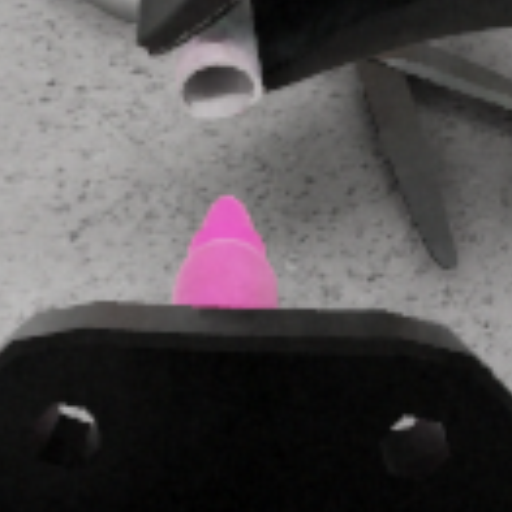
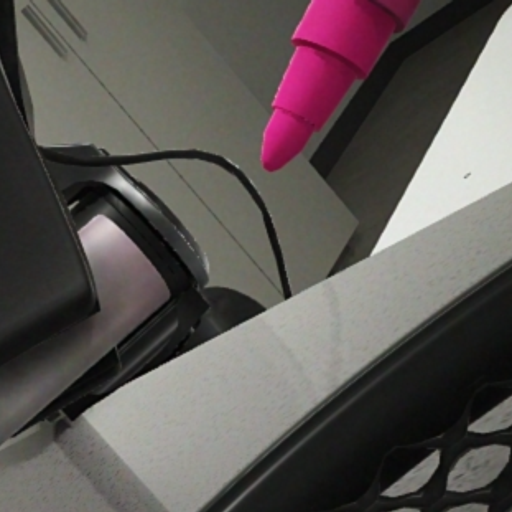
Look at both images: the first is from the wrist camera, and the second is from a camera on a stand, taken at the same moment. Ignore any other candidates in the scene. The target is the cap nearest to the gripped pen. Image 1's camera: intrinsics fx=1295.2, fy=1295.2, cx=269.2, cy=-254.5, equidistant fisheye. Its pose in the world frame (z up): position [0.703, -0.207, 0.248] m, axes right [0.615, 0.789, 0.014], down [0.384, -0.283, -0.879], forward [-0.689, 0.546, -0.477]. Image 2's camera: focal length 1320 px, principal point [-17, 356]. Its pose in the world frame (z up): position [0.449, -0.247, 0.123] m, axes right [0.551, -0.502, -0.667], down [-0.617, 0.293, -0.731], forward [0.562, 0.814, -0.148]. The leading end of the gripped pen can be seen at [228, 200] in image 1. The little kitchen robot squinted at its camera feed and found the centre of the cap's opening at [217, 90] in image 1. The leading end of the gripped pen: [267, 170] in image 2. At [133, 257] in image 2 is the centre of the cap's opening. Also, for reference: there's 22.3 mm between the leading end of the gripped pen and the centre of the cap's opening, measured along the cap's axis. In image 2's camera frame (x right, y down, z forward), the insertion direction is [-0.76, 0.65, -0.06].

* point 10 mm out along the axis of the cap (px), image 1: [222, 133]
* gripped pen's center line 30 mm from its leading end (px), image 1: [225, 301]
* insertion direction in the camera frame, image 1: [-0.11, -0.51, 0.85]
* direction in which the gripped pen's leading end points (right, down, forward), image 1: [-0.02, -0.15, 0.99]
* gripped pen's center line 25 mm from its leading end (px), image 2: [356, 8]
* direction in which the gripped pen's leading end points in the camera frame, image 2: [-0.47, 0.88, 0.09]
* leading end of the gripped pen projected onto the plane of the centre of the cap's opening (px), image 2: [146, 274]
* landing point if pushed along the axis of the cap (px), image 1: [216, 102]
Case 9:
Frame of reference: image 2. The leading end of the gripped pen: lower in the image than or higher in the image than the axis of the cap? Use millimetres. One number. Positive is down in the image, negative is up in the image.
3
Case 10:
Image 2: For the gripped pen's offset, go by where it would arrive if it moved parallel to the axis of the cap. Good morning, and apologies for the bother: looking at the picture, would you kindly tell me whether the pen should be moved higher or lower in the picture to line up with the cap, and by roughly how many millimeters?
Higher, by 3 mm
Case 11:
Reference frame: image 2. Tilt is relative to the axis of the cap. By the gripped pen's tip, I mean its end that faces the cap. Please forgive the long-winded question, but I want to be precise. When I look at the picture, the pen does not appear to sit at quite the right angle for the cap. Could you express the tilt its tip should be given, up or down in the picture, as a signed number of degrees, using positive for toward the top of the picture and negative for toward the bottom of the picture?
+21°
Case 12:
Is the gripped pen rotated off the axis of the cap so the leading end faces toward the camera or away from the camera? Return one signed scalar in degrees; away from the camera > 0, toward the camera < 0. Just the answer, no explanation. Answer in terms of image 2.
10
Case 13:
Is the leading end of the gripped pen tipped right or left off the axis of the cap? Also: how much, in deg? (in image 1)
right, 4°
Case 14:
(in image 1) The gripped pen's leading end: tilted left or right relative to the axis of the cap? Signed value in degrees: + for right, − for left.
4
